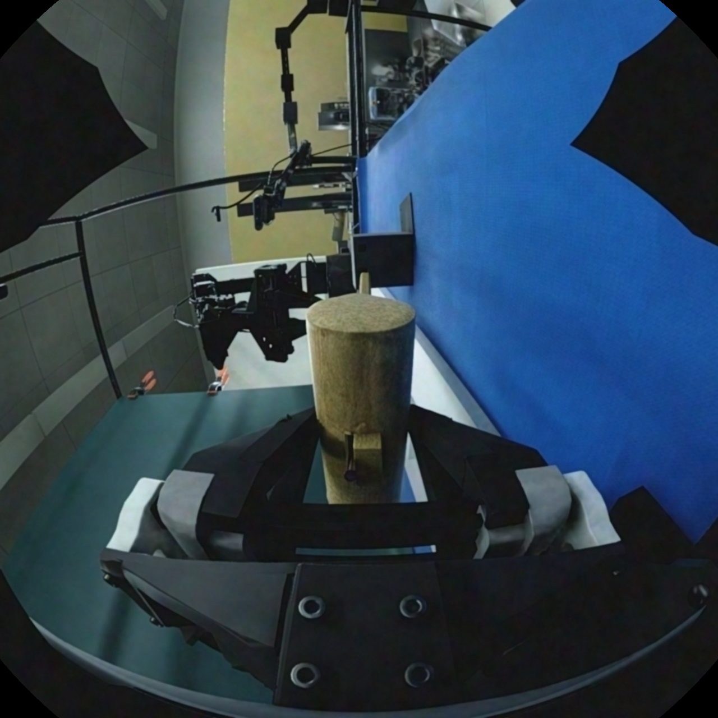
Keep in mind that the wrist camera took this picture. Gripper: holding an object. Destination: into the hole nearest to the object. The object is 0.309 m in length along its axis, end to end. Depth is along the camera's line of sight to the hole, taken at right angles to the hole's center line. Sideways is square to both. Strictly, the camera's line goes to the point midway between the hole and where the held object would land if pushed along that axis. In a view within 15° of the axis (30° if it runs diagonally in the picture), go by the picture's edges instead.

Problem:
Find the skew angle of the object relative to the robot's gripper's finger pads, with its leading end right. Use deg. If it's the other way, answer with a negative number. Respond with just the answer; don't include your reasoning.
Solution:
1

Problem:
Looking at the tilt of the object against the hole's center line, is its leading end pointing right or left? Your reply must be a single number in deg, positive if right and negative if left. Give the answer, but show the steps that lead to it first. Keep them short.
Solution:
Leading end at (365, 278)
50 mm back along its center line: (365, 289)
If it were straight, that would be at (372, 289)
The difference has a component of 5.7 px left
At about 0.91 px/mm, that's 5.7 / 0.91 = 6.3 mm
Its back end leans asin(6.3 / 50) = 7° that way, so its leading end points right
Final answer: 7

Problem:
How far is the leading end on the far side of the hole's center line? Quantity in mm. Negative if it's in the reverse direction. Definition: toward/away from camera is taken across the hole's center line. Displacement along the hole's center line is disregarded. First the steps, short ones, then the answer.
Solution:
Leading end at (365, 278), hole at (363, 274)
Gap along the axis ≈ 19.9 mm
Pushed straight in, it lands at (363, 275)
Its miss has a component of 0.6 px to the far side
Scale that way ≈ 0.74 px/mm
Offset = 0.6 / 0.74 = 0.8 mm
Final answer: 0.8

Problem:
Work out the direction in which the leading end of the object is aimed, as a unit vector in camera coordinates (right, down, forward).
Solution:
[0.02, -0.48, 0.88]

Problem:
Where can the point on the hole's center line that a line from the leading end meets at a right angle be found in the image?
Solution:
(365, 278)
